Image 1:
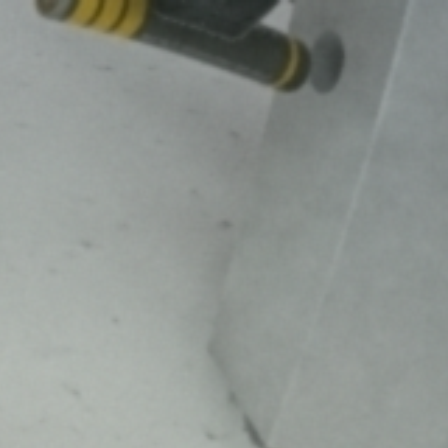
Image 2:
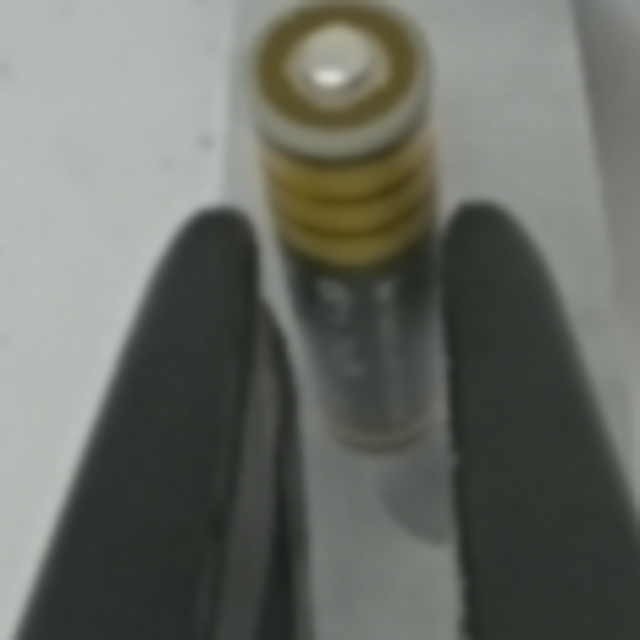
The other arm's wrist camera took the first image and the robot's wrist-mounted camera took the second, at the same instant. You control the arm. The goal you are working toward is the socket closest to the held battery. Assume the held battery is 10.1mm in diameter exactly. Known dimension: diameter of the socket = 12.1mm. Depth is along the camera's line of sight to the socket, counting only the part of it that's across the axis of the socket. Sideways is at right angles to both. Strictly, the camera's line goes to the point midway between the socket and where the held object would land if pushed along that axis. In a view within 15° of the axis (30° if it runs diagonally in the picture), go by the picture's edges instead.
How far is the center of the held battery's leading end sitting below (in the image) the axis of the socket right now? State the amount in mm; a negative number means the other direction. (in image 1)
2.6
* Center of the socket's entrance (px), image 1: [326, 62]
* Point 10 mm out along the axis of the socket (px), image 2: [475, 420]
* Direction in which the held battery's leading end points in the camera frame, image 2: [0.09, 0.53, 0.84]
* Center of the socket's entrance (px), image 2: [448, 481]
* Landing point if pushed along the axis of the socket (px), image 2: [362, 455]
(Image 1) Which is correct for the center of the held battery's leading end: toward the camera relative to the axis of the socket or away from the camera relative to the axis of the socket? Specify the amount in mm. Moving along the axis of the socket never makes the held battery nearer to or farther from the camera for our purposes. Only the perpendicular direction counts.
Toward, 6.9 mm
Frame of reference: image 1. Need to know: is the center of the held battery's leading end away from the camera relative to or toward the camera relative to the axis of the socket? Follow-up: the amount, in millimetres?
Toward, 6.9 mm
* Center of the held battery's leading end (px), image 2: [380, 401]
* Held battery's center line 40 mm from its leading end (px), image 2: [340, 93]
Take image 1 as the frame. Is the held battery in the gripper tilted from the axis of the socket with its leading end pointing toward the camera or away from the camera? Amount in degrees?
Away, 14°
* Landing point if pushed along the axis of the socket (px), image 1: [342, 82]
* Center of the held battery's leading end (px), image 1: [295, 67]
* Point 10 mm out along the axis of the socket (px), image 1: [271, 46]
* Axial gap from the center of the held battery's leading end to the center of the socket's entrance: 8.6 mm
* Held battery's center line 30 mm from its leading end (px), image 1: [131, 9]
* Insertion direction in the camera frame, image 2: [-0.14, 0.63, 0.76]
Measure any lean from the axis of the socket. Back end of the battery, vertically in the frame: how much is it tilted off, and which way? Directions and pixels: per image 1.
6°, up
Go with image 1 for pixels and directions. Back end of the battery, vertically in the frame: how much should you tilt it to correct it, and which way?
6°, down
